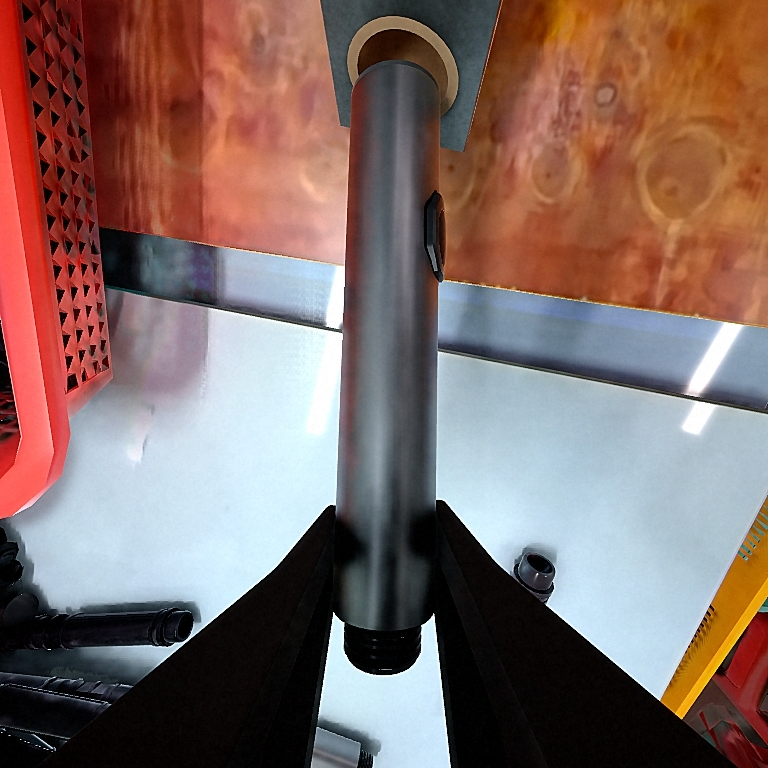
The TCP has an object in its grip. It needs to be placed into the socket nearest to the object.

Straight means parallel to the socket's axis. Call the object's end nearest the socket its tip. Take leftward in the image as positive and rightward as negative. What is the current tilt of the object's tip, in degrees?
13.4°
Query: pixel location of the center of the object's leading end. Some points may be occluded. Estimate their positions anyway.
(395, 99)
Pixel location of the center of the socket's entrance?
(402, 78)
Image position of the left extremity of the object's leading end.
(351, 91)
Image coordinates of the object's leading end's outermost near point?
(407, 59)
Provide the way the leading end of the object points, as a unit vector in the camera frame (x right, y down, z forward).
[0.03, -0.99, 0.11]
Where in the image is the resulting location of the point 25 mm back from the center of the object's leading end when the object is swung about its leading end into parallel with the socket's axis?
(373, 175)
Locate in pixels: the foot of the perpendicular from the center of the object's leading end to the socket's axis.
(396, 99)
